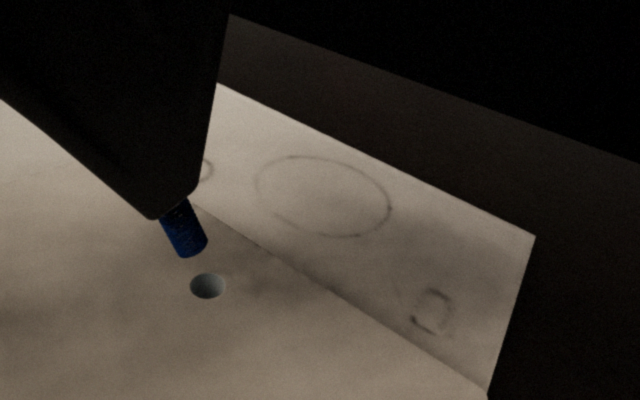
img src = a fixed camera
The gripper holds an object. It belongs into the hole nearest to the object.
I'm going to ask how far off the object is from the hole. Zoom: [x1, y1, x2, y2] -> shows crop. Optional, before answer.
[110, 180, 240, 310]
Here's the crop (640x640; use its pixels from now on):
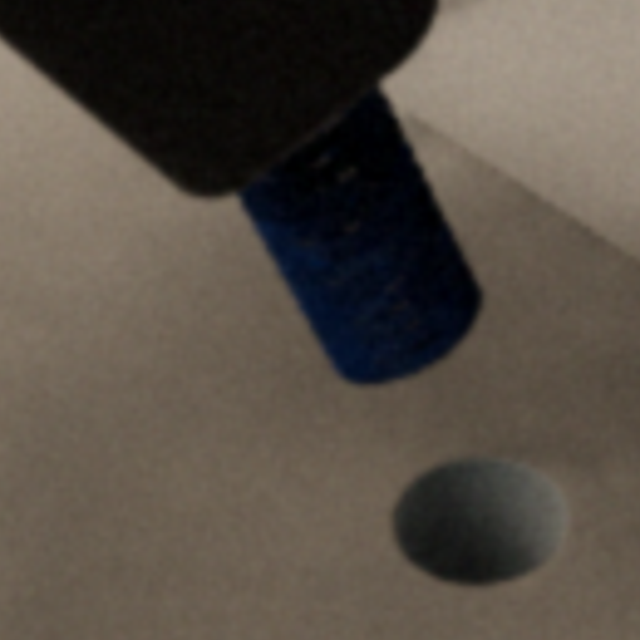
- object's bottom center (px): [407, 327]
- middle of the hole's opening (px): [482, 517]
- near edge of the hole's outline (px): [479, 582]
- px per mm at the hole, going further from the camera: 13.6
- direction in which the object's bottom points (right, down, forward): [0.20, 0.79, 0.58]
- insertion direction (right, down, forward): [-0.20, 0.80, 0.56]
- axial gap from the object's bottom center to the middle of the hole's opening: 15.2 mm
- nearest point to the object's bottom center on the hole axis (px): [495, 316]
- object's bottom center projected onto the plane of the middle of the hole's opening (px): [400, 531]
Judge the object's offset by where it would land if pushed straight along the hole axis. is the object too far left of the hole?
yes
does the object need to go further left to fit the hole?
no
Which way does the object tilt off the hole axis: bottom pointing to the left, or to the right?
right
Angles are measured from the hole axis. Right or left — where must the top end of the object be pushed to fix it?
It must be pushed to the right.
